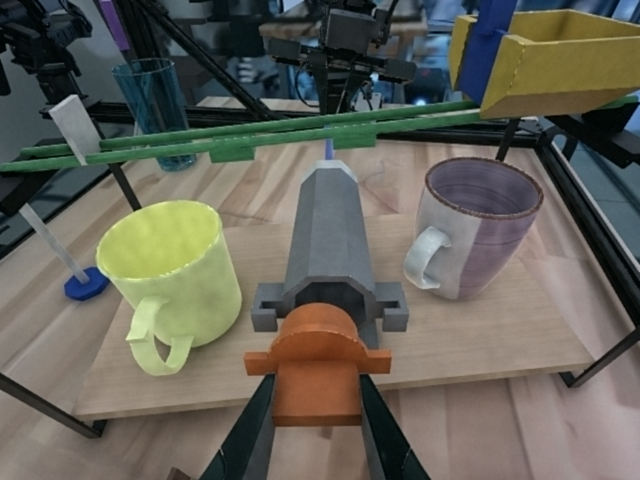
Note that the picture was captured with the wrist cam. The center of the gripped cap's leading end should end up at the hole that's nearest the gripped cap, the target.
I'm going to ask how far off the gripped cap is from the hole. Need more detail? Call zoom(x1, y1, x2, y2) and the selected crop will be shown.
zoom(200, 180, 460, 440)
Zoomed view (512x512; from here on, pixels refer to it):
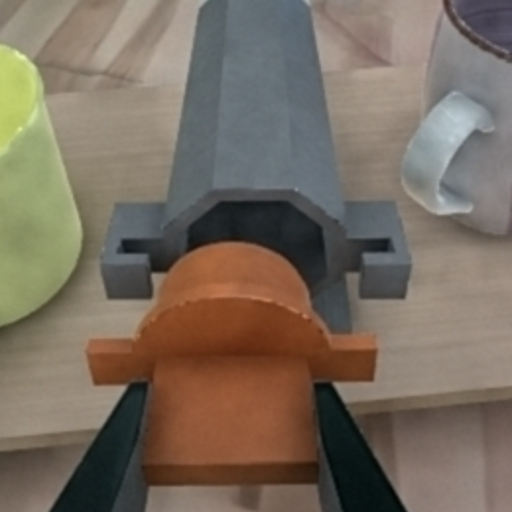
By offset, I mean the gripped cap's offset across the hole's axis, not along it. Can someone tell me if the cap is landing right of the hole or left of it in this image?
It's landing left of it.
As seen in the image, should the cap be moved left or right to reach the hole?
Right
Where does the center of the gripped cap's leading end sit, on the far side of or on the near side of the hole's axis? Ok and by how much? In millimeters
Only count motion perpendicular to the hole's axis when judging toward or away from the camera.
far side, 3.0 mm
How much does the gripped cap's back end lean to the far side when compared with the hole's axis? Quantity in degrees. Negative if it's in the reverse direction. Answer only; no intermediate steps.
-4
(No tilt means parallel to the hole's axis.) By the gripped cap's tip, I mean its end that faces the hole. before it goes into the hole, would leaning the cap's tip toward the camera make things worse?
no
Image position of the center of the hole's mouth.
[254, 256]
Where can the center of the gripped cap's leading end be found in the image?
[233, 293]
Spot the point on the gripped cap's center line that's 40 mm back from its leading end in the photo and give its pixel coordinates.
[231, 445]
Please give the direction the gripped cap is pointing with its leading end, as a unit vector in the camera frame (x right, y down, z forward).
[0.01, -0.52, 0.86]
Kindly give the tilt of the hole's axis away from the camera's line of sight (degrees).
48 degrees
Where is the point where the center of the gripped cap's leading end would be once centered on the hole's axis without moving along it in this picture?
[254, 286]
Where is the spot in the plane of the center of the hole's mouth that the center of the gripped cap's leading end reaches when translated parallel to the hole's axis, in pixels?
[234, 263]
